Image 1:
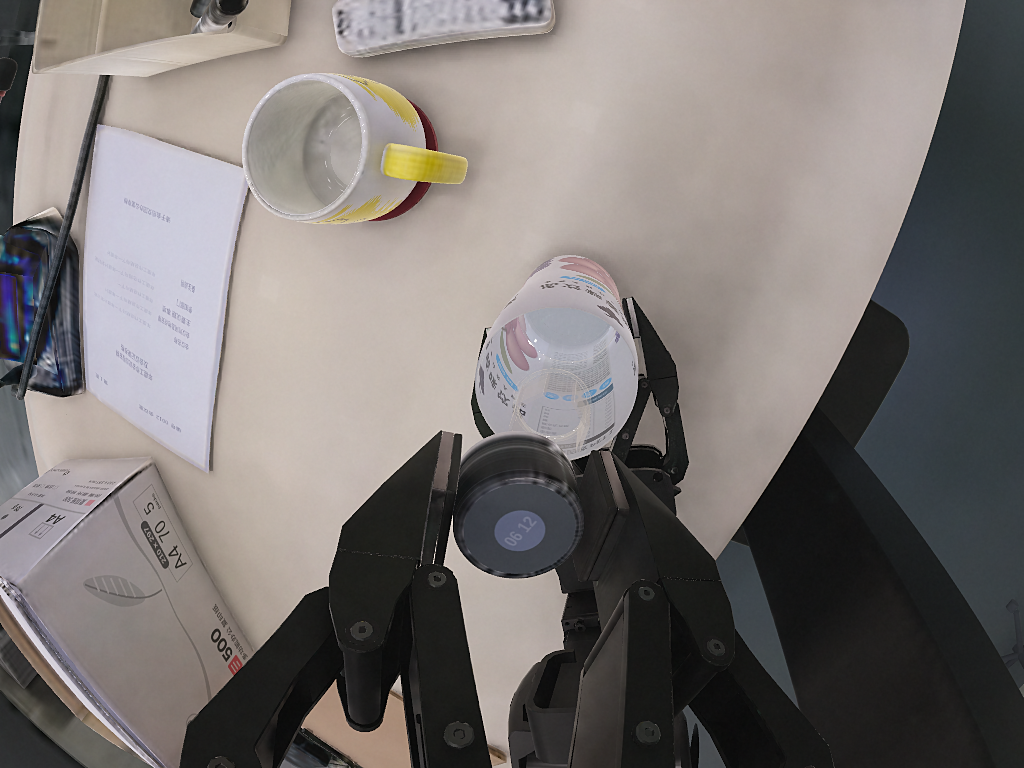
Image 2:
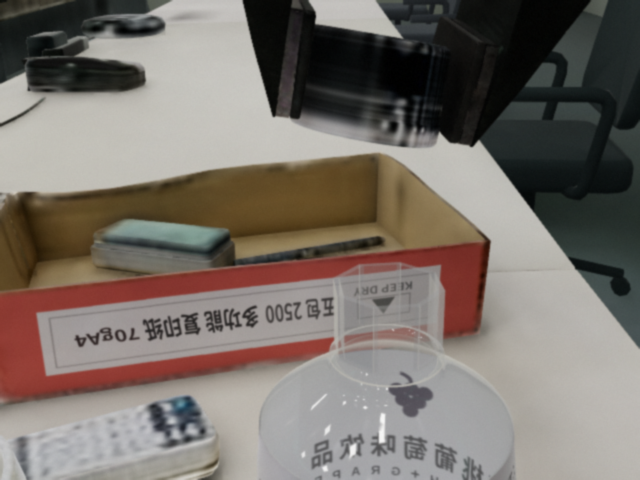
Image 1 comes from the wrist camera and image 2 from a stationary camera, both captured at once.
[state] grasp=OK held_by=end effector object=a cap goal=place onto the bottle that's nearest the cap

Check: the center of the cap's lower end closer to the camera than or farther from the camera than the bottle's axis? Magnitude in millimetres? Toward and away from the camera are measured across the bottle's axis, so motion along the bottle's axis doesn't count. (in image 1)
Closer, 0.6 mm

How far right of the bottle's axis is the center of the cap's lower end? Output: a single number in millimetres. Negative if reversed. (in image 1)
-5.9

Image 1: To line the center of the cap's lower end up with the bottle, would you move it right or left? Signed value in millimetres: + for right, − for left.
5.9

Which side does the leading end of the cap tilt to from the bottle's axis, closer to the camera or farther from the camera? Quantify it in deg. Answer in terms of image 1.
Farther, 5°

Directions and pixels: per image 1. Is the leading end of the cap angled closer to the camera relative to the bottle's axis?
No

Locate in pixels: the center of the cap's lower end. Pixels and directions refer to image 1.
(513, 486)

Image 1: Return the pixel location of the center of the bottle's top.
(548, 429)

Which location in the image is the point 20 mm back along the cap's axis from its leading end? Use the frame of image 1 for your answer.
(520, 531)

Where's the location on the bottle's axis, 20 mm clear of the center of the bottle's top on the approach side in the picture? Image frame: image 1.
(542, 461)

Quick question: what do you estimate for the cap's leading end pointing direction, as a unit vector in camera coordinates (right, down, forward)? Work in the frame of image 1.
[-0.07, -0.33, 0.94]

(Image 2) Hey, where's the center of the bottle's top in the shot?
(388, 283)

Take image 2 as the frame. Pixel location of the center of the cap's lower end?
(362, 132)

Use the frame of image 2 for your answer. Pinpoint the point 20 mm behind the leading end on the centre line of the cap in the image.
(380, 36)

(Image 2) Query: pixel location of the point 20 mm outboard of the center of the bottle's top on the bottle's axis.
(389, 202)

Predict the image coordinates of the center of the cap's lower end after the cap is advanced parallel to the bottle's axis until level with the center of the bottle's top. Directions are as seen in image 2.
(362, 284)

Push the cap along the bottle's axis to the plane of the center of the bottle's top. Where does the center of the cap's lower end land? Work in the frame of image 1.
(530, 423)

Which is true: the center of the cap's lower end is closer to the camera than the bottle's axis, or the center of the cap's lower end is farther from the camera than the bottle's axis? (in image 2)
Closer
